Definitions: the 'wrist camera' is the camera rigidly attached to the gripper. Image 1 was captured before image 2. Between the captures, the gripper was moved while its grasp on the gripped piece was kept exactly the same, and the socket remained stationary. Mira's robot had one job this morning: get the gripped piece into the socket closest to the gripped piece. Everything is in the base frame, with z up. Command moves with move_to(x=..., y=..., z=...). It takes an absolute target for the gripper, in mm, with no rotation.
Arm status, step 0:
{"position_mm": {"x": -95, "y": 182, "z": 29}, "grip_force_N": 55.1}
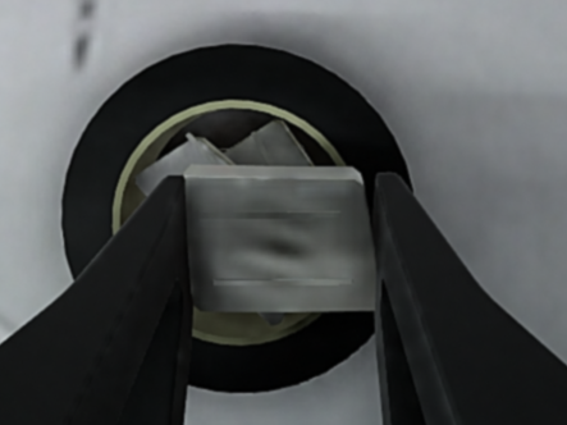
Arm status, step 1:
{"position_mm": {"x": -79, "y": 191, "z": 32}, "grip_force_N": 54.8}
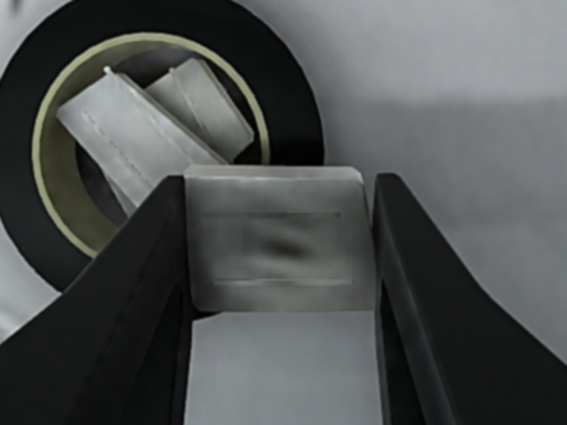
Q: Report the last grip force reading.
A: 54.8 N
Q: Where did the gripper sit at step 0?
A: {"x": -95, "y": 182, "z": 29}
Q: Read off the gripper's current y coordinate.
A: 191 mm
